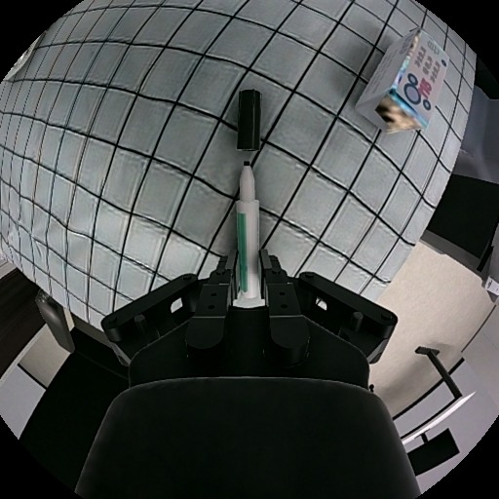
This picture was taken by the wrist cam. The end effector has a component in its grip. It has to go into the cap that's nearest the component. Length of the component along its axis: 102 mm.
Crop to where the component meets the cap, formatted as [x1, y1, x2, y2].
[200, 110, 300, 210]
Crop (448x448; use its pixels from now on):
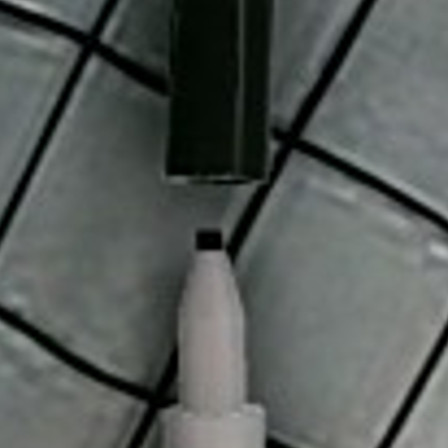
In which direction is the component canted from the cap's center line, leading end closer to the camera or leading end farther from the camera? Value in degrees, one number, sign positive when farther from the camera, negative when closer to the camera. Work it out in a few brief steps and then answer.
If it were straight, the component would be seen about 88° from end-on
It's seen about 87° from end-on
Its tail end leans 88 - 87 = 1° closer to the camera, so its leading end points farther from the camera
Answer: +1
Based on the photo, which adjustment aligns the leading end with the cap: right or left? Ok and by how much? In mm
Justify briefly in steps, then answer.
Leading end at (209, 230), cap at (216, 181)
Gap along the axis ≈ 7.6 mm
Pushed straight in, it lands at (211, 181)
Its miss has a component of 5.1 px left
Scale that way ≈ 6.75 px/mm
Offset = 5.1 / 6.75 = 0.8 mm
Answer: right, 0.8 mm
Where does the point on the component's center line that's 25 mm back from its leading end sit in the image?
(212, 394)
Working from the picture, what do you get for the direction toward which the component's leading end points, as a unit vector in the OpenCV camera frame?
[-0.02, -0.93, -0.37]
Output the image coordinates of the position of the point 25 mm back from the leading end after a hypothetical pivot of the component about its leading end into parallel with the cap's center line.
(204, 394)
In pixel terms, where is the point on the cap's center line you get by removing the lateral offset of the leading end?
(214, 230)
